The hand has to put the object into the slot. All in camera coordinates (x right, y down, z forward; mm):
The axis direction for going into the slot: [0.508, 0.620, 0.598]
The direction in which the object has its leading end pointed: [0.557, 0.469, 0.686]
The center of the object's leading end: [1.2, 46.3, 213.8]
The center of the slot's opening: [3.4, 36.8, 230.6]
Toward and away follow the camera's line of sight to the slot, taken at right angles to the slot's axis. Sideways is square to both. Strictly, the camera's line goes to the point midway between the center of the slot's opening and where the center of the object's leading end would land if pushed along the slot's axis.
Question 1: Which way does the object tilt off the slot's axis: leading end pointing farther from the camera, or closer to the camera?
Farther
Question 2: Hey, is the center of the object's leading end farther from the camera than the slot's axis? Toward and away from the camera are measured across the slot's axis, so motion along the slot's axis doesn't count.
No
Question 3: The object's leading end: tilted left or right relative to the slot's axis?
Right
